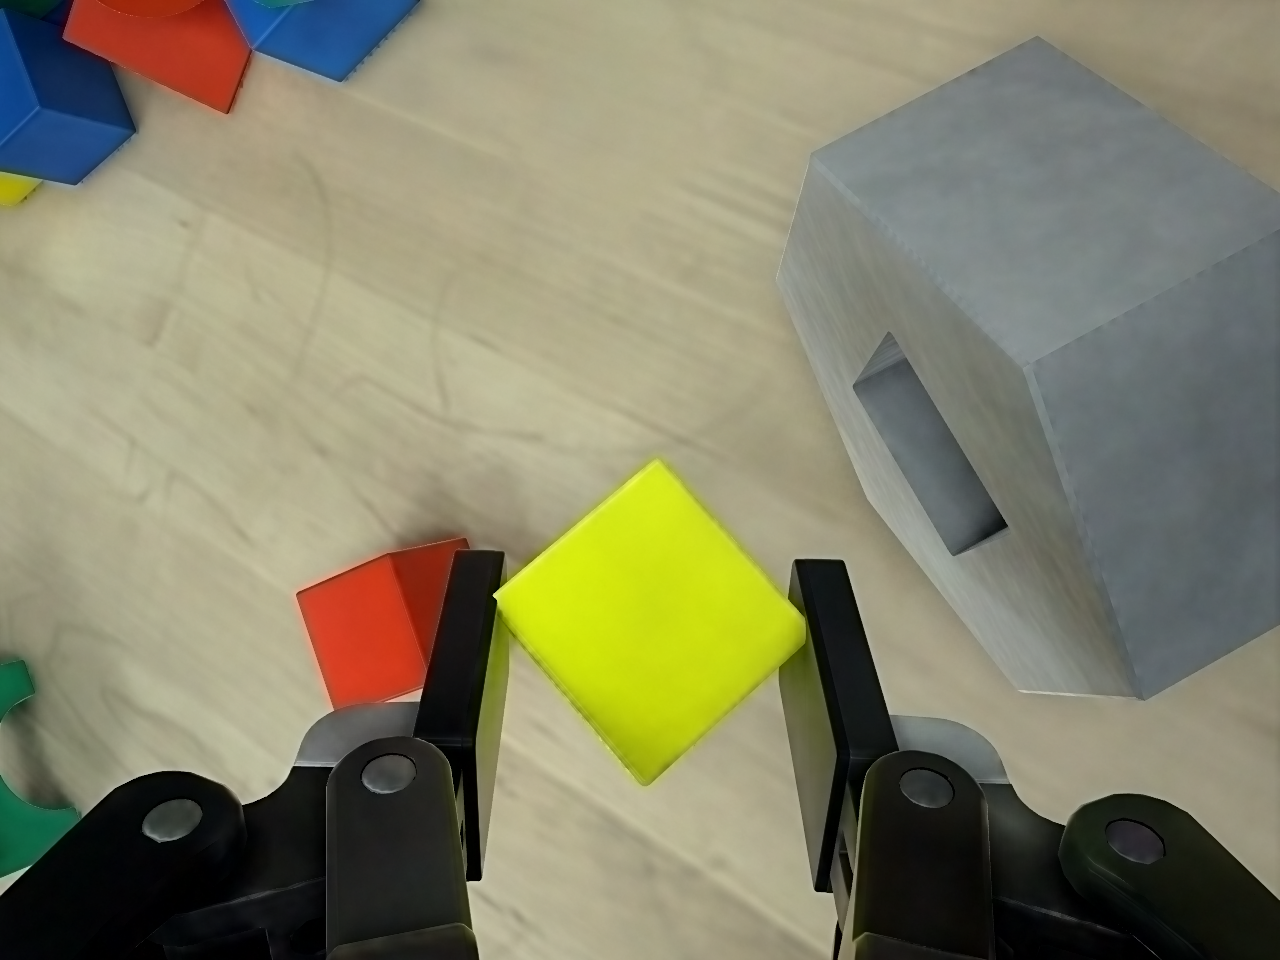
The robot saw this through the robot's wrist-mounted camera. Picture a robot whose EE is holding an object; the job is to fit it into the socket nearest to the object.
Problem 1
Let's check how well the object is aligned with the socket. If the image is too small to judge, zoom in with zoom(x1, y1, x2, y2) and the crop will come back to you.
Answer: zoom(360, 200, 1070, 910)
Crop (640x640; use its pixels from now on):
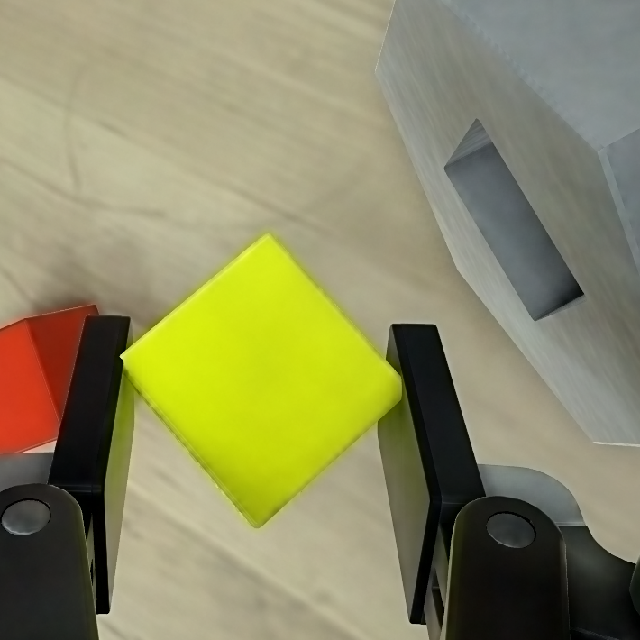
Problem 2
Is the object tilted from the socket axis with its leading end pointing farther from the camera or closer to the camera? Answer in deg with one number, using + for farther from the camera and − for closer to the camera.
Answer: 6
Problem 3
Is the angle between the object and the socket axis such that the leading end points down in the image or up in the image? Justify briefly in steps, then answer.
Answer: Leading end at (328, 325)
20 mm back along its center line: (230, 411)
If it were straight, that would be at (214, 388)
The difference has a component of 28.5 px down in the image
At about 6.65 px/mm, that's 28.5 / 6.65 = 4.3 mm
Its back end leans asin(4.3 / 20) = 12° that way, so its leading end points up in the image
Final answer: up
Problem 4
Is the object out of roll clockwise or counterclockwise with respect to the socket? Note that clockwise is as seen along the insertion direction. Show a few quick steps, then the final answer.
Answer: Across its leading end, its midline runs from (264, 254) to (395, 399)
Matched to the socket, that would run from (264, 253) to (394, 400)
So it's rolled about 2° counterclockwise
Final answer: counterclockwise
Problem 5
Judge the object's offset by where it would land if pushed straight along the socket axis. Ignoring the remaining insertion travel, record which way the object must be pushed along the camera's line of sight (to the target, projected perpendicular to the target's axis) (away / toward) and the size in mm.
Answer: Away, 2.1 mm
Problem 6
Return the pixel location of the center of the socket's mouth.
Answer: (507, 227)
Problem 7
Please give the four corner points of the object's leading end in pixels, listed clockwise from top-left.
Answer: (268, 228), (413, 388), (380, 409), (261, 275)
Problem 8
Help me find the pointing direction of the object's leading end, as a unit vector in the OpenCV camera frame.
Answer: [0.75, -0.63, 0.19]
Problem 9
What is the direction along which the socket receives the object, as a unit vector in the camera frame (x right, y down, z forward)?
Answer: [0.88, -0.47, 0.06]
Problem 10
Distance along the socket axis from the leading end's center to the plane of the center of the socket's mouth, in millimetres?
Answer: 32.6 mm
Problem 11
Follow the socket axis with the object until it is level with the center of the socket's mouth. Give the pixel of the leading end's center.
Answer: (512, 226)
